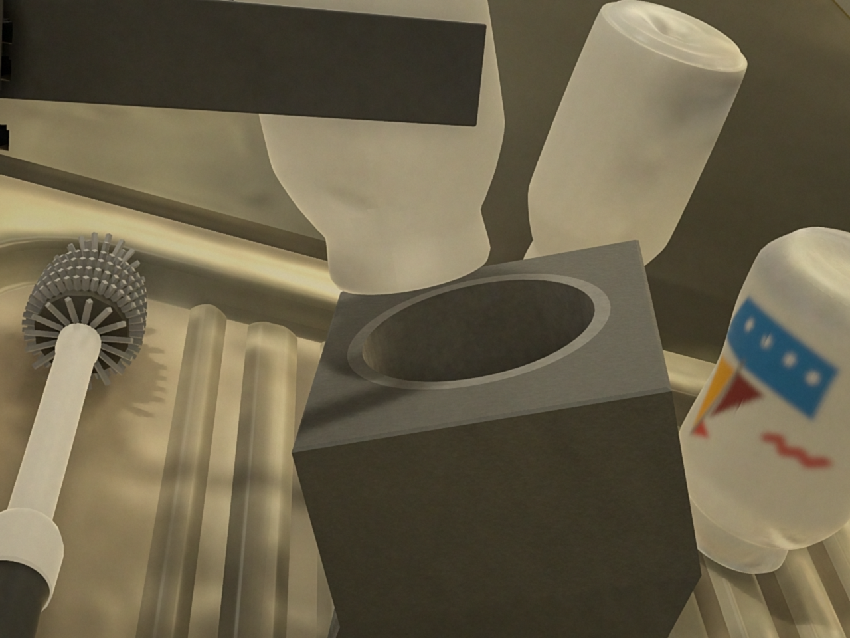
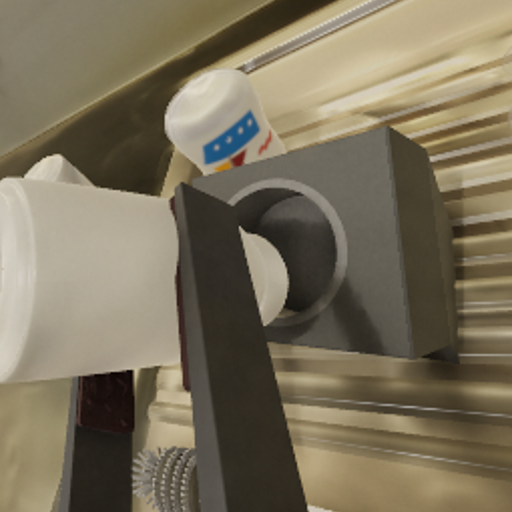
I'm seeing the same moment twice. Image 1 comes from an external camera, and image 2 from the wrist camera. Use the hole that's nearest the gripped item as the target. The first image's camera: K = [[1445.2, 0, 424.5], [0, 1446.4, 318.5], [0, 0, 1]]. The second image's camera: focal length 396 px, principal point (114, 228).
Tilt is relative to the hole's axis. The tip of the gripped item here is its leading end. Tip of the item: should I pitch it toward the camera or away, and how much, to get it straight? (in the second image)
Away, 5°

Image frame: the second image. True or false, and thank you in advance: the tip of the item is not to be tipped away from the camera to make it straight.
False

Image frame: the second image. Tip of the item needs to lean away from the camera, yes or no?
Yes

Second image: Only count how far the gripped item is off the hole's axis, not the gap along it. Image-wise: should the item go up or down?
Up
